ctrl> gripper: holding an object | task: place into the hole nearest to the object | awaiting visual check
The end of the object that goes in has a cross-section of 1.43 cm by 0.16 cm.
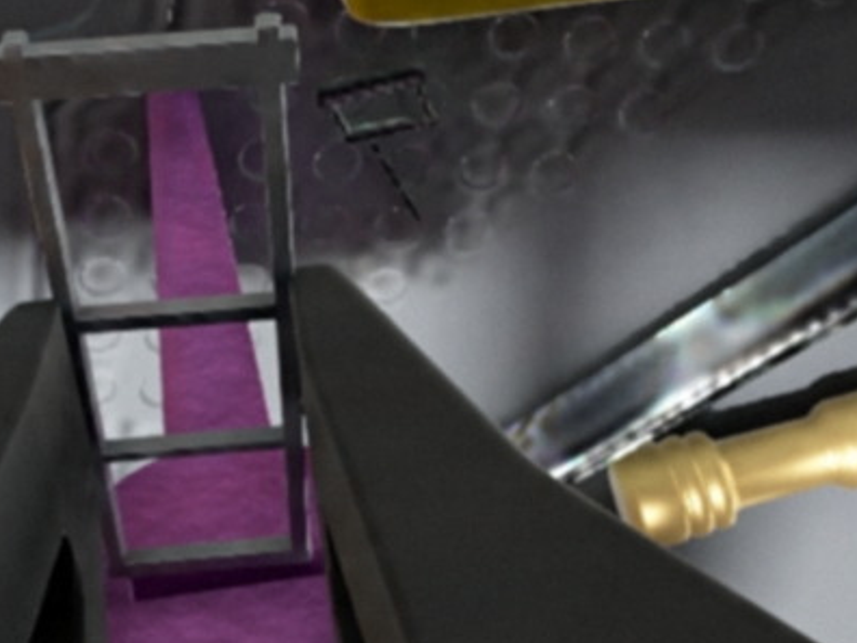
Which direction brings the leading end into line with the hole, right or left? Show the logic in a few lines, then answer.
Leading end at (210, 569), hole at (236, 573)
Gap along the axis ≈ 1.1 mm
Pushed straight in, it lands at (212, 579)
Its miss has a component of 25.4 px left
Scale that way ≈ 14.44 px/mm
Offset = 25.4 / 14.44 = 1.8 mm
Answer: Right
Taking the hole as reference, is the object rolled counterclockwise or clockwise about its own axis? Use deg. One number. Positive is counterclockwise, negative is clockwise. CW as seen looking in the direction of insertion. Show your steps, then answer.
Across its leading end, its midline runs from (108, 572) to (313, 565)
Matched to the hole, that would run from (108, 582) to (312, 555)
So it's rolled about 7° clockwise
Answer: -7
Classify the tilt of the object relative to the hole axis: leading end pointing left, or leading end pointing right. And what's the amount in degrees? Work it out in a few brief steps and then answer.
Leading end at (210, 569)
30 mm back along its center line: (160, 215)
If it were straight, that would be at (152, 218)
The difference has a component of 8.3 px right
At about 17.27 px/mm, that's 8.3 / 17.27 = 0.5 mm
Its tail end leans asin(0.5 / 30) = 1° that way, so its leading end points left
Answer: 1° left
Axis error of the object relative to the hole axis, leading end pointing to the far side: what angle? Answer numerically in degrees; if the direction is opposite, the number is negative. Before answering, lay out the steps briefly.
Leading end at (210, 569)
30 mm back along its center line: (160, 215)
If it were straight, that would be at (152, 218)
The difference has a component of 2.4 px to the far side
At about 10.02 px/mm, that's 2.4 / 10.02 = 0.2 mm
Its tail end leans asin(0.2 / 30) = 0° that way
Answer: 0
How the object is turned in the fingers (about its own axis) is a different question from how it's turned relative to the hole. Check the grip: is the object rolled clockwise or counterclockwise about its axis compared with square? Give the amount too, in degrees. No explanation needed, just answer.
5° clockwise
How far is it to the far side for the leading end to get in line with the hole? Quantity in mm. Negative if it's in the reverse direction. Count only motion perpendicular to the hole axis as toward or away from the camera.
0.2
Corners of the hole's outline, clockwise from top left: (128, 575), (341, 545), (347, 571), (130, 602)
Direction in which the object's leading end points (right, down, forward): [0.11, 0.83, 0.55]
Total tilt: 1°
